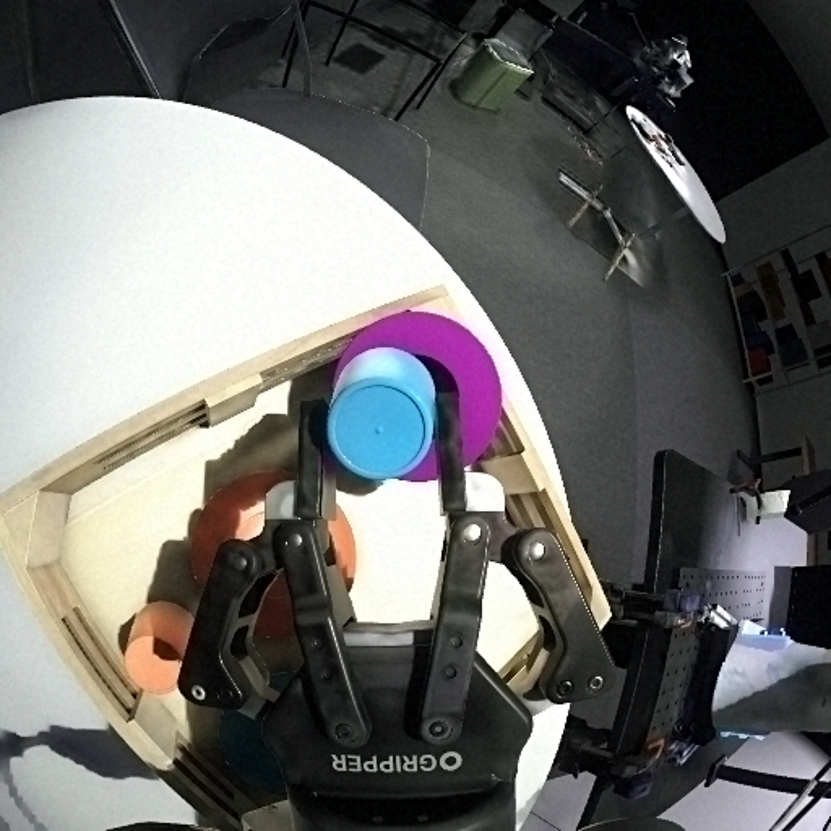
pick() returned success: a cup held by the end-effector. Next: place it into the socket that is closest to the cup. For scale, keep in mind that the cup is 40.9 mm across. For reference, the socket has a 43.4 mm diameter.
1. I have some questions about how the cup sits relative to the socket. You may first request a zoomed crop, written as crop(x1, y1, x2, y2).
crop(320, 280, 540, 500)
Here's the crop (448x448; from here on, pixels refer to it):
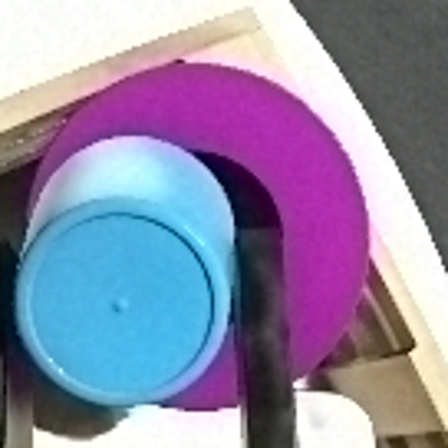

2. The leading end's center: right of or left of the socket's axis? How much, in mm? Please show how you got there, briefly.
Leading end at (132, 239), socket at (192, 242)
Gap along the axis ≈ 33.6 mm
Pushed straight in, it lands at (159, 222)
Its miss has a component of 32.7 px left
Scale that way ≈ 4.13 px/mm
Offset = 32.7 / 4.13 = 7.9 mm
Answer: left, 7.9 mm

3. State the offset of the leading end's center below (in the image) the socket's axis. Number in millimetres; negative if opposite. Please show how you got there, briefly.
Leading end at (132, 239), socket at (192, 242)
Gap along the axis ≈ 33.6 mm
Pushed straight in, it lands at (159, 222)
Its miss has a component of 19.4 px up in the image
Scale that way ≈ 4.17 px/mm
Offset = 19.4 / 4.17 = 4.7 mm
Answer: -4.7

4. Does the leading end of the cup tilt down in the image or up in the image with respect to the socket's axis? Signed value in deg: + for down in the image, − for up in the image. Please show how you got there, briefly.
Leading end at (132, 239)
50 mm back along its center line: (120, 300)
If it were straight, that would be at (65, 282)
The difference has a component of 18.2 px down in the image
At about 7.0 px/mm, that's 18.2 / 7.0 = 2.6 mm
Its tail end leans asin(2.6 / 50) = 3° that way, so its leading end points up in the image
Answer: -3

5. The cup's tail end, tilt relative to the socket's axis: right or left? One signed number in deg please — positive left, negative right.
-9

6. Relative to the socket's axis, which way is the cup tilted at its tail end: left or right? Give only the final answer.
right
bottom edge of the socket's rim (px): (192, 331)
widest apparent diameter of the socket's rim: 181 px
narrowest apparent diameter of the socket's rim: 177 px
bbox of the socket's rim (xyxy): [104, 151, 282, 330]
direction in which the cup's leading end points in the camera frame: [-0.04, -0.22, 0.98]
